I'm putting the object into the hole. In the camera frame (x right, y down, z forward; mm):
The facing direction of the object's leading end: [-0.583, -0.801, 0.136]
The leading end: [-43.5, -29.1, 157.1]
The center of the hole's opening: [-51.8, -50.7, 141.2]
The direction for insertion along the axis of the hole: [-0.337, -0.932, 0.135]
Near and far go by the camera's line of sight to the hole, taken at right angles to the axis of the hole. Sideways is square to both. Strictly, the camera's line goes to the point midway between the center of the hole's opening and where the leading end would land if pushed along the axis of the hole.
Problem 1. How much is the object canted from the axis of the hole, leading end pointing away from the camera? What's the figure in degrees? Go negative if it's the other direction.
4.0
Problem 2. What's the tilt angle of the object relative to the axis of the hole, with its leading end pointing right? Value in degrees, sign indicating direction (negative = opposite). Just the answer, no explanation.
-15.6
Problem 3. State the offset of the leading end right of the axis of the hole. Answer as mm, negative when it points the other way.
5
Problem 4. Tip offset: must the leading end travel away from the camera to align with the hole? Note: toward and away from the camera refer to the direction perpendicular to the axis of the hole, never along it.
no
